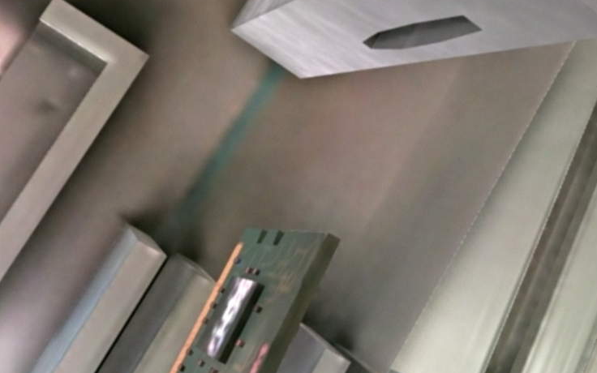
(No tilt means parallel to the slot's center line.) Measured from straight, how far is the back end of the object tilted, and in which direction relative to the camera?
6.3°, toward the camera
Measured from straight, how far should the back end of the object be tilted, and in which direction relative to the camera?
6.3°, away from the camera
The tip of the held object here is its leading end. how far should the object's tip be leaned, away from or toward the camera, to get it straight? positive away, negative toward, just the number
-6.3°
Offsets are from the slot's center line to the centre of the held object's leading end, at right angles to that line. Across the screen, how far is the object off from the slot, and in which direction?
0.6 mm to the left
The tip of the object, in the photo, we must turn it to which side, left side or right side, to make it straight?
right
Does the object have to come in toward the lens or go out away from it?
in
